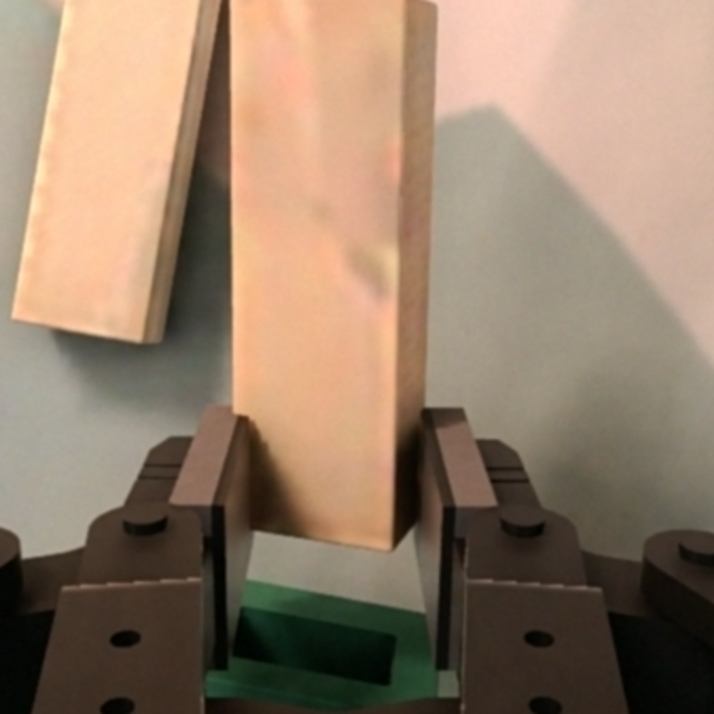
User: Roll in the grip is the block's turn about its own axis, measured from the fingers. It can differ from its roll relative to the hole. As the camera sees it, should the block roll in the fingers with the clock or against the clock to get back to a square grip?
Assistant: against the clock

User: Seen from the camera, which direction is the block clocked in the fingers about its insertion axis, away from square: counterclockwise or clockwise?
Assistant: clockwise

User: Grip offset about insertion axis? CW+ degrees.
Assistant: +21°

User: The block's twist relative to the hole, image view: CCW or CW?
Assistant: CW

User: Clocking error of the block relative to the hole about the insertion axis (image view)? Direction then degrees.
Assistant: CW 15 deg

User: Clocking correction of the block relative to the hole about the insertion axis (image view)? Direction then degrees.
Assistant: CCW 15 deg

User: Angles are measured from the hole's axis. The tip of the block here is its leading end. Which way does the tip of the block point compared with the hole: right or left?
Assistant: Right
